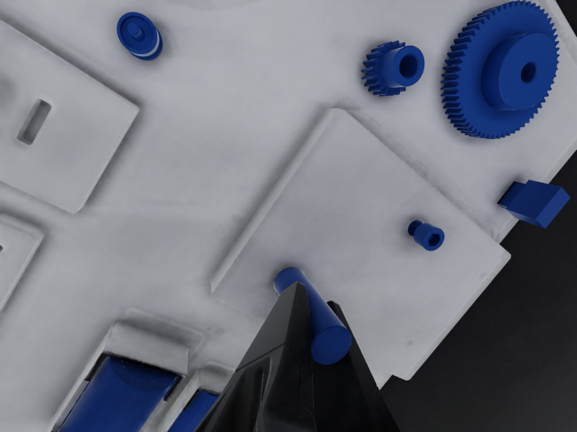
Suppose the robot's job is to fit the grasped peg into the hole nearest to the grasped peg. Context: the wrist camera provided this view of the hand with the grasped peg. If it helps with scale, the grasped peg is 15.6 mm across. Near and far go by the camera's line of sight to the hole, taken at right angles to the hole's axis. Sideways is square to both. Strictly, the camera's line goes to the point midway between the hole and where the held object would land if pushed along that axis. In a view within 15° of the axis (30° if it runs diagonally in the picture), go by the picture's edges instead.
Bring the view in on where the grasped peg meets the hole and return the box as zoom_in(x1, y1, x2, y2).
zoom_in(240, 220, 380, 360)
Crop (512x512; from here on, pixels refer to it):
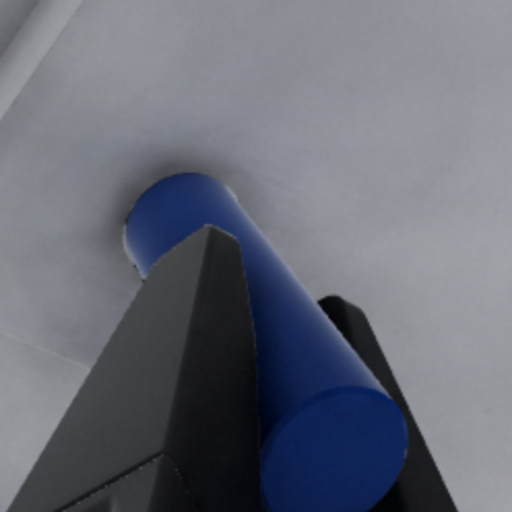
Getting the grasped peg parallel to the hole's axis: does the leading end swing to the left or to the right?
Right
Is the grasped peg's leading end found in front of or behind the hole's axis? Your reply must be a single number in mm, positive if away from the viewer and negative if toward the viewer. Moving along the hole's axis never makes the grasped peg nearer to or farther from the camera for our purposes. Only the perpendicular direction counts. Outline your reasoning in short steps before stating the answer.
Leading end at [181, 224], hole at [183, 230]
Gap along the axis ≈ 3.3 mm
Pushed straight in, it lands at [175, 212]
Its miss has a component of 19.6 px toward the viewer
Scale that way ≈ 6.09 px/mm
Offset = 19.6 / 6.09 = 3.2 mm
Answer: -3.2
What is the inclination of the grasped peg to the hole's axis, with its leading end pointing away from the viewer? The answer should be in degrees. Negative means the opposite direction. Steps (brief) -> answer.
Leading end at [181, 224]
30 mm back along its center line: [262, 349]
If it were straight, that would be at [253, 367]
The difference has a component of 10.9 px toward the viewer
At about 7.11 px/mm, that's 10.9 / 7.11 = 1.5 mm
Its rear end leans asin(1.5 / 30) = 3° that way, so its leading end points away from the viewer
Answer: 3
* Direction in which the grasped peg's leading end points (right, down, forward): [-0.29, -0.26, 0.92]
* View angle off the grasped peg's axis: 32°
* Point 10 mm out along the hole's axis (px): [204, 270]
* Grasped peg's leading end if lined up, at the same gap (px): [190, 242]
